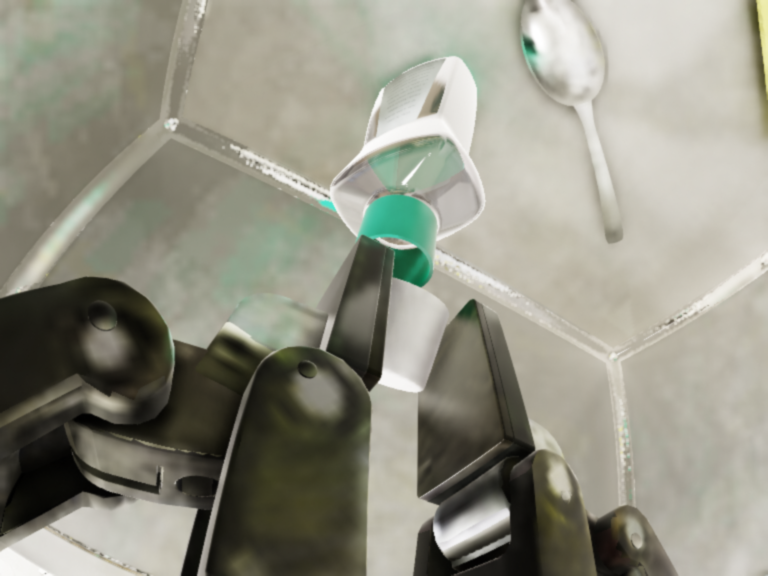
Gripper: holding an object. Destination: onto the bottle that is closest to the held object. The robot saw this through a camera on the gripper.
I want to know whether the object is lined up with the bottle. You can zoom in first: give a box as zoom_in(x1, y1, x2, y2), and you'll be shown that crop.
zoom_in(270, 190, 460, 380)
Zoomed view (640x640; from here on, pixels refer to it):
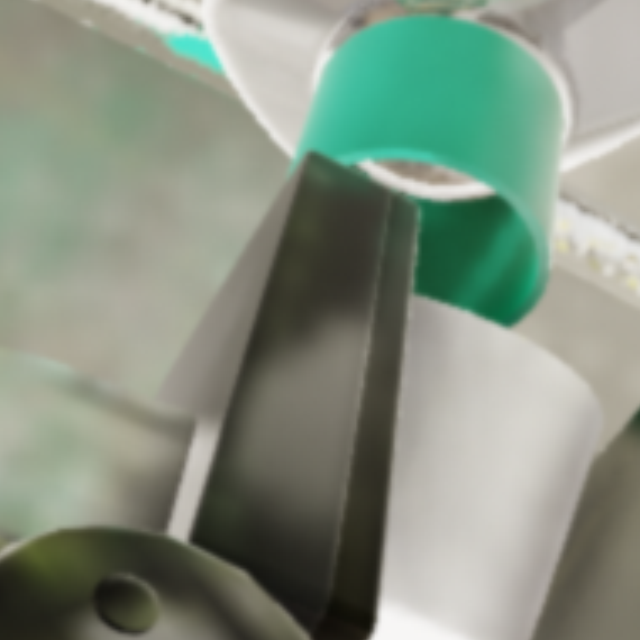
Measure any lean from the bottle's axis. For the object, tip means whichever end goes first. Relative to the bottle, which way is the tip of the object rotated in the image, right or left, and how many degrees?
Right, 9 degrees
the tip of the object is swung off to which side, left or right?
right
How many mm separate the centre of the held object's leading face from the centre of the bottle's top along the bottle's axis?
9.5 mm
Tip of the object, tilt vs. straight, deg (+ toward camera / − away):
19°
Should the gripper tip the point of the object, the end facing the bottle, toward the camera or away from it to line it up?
Away from it
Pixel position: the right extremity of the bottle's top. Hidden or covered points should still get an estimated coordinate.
(549, 282)
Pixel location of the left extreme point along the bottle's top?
(271, 229)
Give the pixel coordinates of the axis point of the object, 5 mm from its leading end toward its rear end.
(412, 437)
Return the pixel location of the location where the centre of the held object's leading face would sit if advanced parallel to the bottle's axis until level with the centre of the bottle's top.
(454, 268)
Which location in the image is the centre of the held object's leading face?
(437, 370)
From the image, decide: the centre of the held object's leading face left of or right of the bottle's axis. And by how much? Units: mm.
Right, 3.3 mm
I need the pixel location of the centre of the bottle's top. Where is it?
(410, 255)
